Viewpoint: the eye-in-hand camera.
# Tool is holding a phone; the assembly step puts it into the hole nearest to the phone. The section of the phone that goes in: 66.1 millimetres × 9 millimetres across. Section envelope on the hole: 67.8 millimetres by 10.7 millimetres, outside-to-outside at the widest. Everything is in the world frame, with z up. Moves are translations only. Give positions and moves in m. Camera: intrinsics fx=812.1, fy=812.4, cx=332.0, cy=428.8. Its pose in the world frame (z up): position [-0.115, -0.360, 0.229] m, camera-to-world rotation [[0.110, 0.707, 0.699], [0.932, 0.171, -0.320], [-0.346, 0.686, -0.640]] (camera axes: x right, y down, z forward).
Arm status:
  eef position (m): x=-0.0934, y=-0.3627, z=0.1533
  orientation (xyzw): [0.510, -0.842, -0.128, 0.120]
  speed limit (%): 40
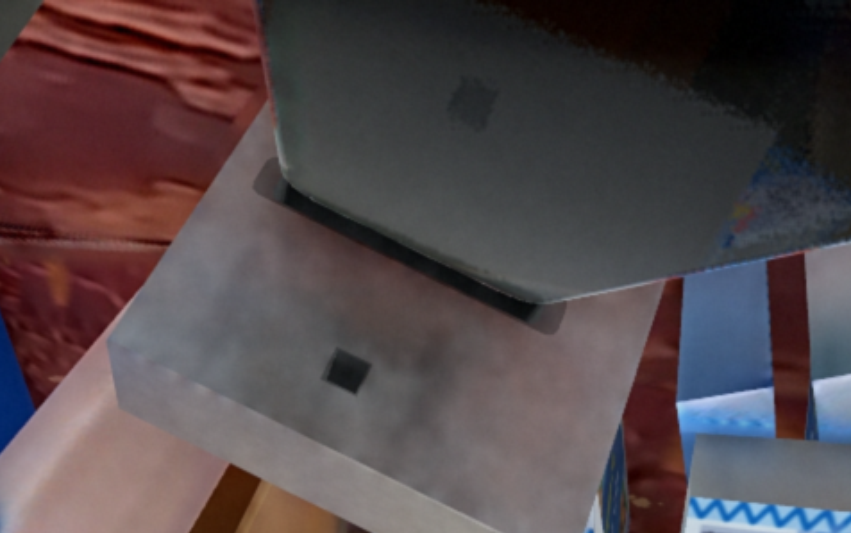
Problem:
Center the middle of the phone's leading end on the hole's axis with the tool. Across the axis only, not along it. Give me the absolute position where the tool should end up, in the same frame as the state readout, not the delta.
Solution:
x=-0.0935, y=-0.3628, z=0.1533
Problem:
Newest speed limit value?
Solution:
40%
